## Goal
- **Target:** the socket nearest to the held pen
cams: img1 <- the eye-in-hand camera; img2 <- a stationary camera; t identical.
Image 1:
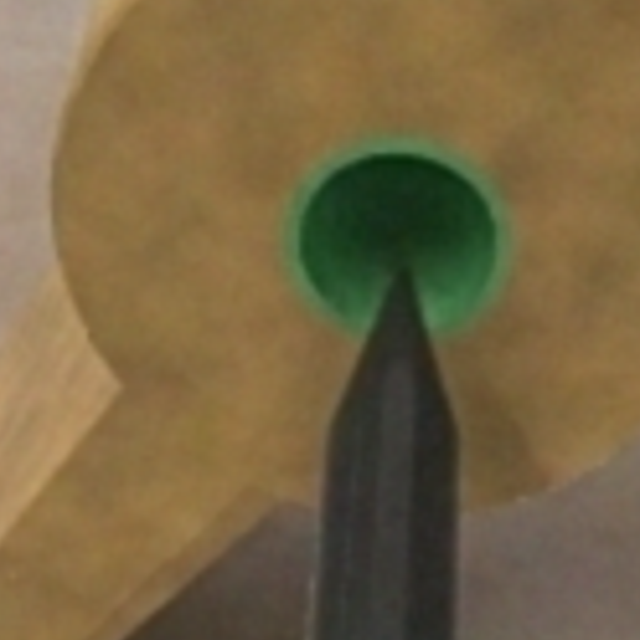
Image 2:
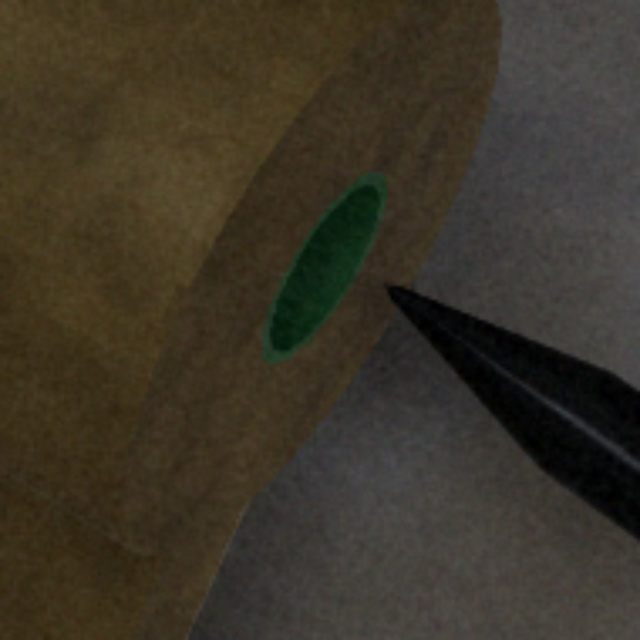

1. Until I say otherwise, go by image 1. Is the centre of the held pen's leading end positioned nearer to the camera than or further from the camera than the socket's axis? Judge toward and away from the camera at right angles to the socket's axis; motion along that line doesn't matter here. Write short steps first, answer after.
Image 1: leading end at [402, 261], socket at [398, 245]
Image 2: leading end at [385, 285], socket at [325, 268]
Let g be the gap along the axis, d the offset away from image 1's camera, and s the offset to the right in image 1
s ≈ 0.4 mm
In image 1 it looks 1.0 mm out along the axis: 0.5 g + 0.86 d = 1.0
In image 2 it looks 4.0 mm out along the axis: 0.96 g + 0.25 d + 0.13 s = 4.0
Solving: g = 4.5 mm, d = -1.4 mm
Final answer: nearer
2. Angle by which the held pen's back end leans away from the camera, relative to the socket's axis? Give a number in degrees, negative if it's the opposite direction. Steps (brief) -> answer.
If it were straight, the held pen would be seen about 31° from end-on
It's seen about 42° from end-on
Its back end leans 42 - 31 = 11° further from the camera, so its leading end points nearer to the camera
Final answer: 11
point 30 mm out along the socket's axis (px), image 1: [382, 522]
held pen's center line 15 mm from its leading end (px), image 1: [393, 433]
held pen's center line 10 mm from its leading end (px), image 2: [504, 370]
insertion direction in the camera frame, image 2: [-0.86, -0.49, 0.14]
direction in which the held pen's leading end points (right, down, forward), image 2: [-0.81, -0.58, -0.04]
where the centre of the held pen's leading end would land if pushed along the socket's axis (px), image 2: [329, 252]
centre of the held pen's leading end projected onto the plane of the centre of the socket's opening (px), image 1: [404, 224]
